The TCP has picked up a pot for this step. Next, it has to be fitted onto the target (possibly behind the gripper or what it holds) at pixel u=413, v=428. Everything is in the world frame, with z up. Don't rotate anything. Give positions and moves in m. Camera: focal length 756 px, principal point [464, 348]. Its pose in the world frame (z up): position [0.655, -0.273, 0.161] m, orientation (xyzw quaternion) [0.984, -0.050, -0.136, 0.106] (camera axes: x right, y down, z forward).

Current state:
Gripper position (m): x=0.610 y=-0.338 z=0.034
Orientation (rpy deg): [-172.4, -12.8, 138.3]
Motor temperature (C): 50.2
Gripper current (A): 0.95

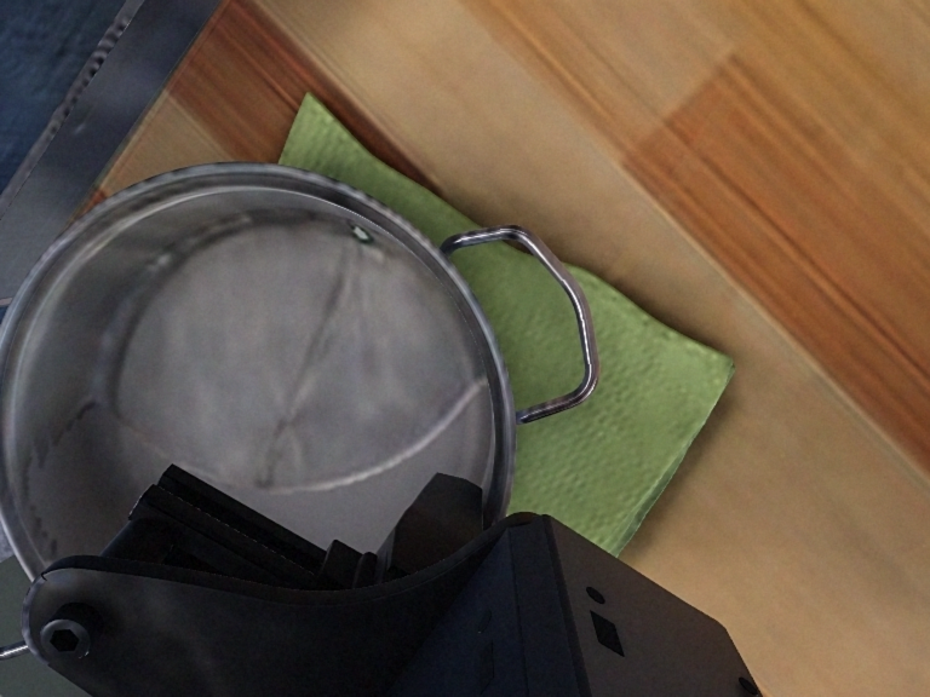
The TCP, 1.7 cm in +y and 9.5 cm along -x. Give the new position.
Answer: x=0.515 y=-0.321 z=0.034
